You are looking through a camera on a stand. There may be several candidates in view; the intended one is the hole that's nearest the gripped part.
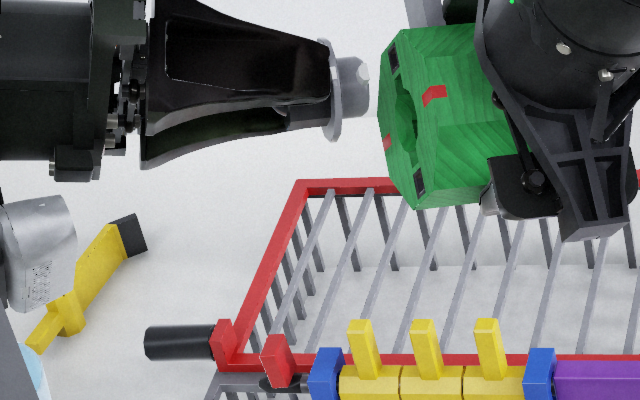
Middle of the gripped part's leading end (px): [363, 85]
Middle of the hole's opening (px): [406, 120]
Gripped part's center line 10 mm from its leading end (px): [338, 88]
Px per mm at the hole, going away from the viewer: 0.9
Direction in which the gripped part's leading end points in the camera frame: [0.98, -0.12, 0.18]
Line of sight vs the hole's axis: 70.5 degrees
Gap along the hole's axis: 14.7 mm
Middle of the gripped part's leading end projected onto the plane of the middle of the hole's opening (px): [398, 82]
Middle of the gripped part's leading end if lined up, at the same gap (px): [371, 123]
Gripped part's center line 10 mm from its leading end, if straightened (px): [339, 88]
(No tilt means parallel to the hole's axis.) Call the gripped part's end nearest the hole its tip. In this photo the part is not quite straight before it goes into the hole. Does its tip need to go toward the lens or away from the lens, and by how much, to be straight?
Away from the lens, 6.4°
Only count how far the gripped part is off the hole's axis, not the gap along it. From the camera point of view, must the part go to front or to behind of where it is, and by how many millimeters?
To front, 4.4 mm
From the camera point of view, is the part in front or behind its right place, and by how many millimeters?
Behind, 4.4 mm
